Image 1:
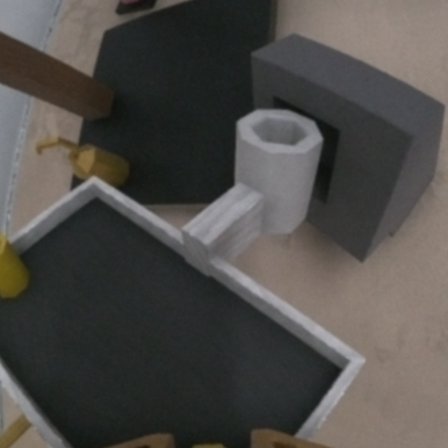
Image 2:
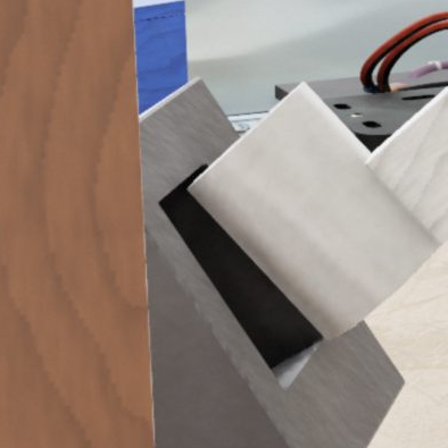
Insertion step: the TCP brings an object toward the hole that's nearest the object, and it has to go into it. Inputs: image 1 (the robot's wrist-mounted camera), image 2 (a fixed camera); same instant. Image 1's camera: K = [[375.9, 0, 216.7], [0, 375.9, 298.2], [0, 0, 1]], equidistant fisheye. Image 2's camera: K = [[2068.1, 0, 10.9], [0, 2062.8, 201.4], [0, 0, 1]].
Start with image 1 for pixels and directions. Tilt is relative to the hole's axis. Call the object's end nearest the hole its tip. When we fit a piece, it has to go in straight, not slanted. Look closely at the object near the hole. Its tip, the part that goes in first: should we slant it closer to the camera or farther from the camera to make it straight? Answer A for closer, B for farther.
A
